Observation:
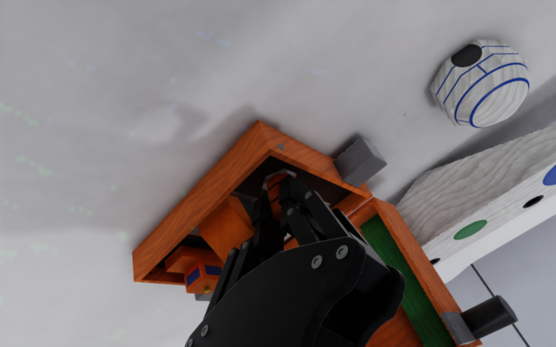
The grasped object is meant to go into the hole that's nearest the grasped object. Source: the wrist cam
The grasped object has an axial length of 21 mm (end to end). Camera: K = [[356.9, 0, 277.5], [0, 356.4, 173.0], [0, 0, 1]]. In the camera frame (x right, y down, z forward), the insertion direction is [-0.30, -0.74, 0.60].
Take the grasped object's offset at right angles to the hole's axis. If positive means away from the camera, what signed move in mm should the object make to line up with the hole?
+2 mm
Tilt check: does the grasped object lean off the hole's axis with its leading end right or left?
right
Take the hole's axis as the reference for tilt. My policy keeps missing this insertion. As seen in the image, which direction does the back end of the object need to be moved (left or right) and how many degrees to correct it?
Right, 6 degrees
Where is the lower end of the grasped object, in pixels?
(280, 181)
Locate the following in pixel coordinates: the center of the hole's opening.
(279, 181)
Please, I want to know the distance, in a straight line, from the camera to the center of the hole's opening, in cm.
19.0 cm
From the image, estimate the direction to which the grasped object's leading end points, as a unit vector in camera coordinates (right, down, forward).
[-0.18, -0.75, 0.64]
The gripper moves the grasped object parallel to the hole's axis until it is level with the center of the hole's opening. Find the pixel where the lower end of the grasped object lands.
(279, 179)
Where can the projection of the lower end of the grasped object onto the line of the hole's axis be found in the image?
(280, 184)
